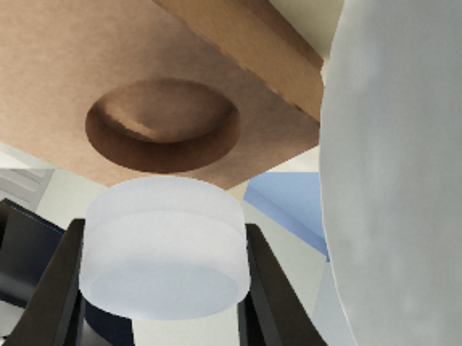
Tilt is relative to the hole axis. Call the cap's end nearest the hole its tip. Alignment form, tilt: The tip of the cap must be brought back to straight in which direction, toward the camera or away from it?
The tip must be brought back 4° toward the camera.
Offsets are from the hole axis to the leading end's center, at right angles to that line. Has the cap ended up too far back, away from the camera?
Yes
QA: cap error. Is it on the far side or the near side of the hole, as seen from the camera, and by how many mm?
Far side, 8.2 mm
